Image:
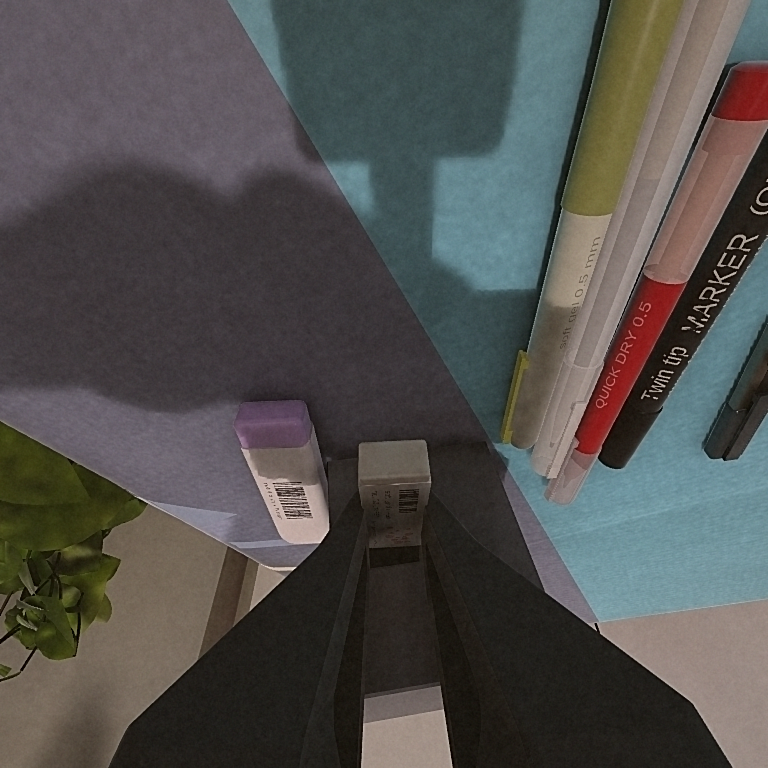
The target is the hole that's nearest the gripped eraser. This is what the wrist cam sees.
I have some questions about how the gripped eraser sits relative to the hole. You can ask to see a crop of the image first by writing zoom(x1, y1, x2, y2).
zoom(270, 390, 510, 630)
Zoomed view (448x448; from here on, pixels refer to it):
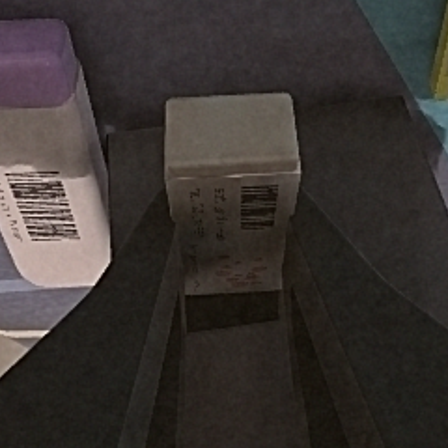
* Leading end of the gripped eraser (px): (230, 266)
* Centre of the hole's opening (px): (235, 286)
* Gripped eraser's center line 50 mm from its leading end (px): (230, 130)
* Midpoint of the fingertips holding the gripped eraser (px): (230, 217)
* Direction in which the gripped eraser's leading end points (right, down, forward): [0.02, 0.62, 0.79]
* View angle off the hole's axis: 24 degrees
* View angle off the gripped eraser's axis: 18 degrees
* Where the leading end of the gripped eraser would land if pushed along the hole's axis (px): (231, 275)
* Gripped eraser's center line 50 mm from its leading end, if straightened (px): (224, 85)
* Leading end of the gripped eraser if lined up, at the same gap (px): (234, 278)

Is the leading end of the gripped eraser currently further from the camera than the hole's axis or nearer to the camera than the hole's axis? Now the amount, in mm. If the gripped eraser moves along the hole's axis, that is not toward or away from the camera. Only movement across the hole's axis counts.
Further, 2.1 mm

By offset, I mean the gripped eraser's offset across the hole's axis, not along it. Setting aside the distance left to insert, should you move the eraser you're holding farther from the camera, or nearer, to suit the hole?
Nearer

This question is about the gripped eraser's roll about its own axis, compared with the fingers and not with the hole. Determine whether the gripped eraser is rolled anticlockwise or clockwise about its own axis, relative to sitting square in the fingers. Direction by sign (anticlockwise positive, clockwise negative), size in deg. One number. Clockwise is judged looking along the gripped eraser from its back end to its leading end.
1

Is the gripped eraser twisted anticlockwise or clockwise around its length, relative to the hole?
Clockwise

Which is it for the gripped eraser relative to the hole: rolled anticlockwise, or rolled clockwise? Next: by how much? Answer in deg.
Clockwise, 5 degrees

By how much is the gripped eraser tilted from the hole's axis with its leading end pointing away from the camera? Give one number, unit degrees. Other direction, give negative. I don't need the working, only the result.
8

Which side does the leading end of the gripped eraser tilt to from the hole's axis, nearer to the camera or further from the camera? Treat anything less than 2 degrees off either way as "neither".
Further
